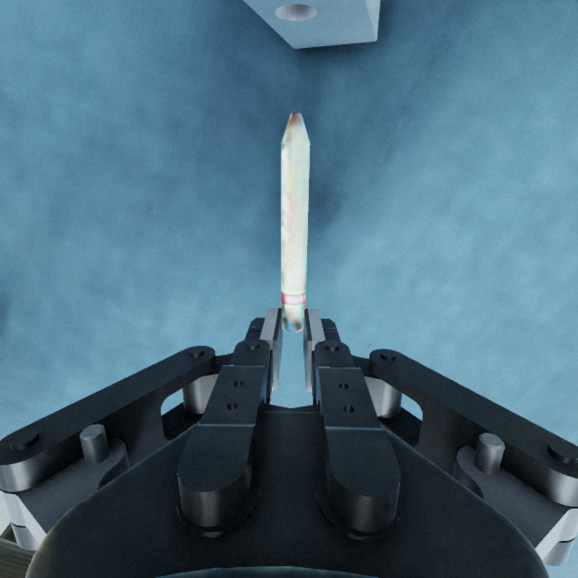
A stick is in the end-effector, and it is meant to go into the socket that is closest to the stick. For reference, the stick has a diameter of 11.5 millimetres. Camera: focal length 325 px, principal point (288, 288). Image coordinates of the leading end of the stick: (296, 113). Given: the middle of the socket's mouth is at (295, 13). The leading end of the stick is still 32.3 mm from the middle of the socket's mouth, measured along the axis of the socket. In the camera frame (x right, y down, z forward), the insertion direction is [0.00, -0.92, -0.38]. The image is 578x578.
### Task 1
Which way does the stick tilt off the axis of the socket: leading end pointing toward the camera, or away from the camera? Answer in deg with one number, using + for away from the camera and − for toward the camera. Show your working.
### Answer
If it were straight, the stick would be seen about 84° from end-on
It's seen about 79° from end-on
Its tail end leans 84 - 79 = 5° toward the camera, so its leading end points away from the camera
Final answer: 5
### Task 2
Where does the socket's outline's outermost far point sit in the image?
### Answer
(295, 21)
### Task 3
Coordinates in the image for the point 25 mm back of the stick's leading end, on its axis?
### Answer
(295, 180)
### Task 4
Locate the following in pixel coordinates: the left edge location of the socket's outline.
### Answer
(274, 13)
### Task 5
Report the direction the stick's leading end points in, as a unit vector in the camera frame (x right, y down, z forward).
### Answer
[0.01, -0.95, -0.30]
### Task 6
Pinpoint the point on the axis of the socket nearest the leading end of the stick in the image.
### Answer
(294, 113)
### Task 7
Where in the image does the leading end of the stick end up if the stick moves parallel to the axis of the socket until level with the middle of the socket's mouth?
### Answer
(297, 11)
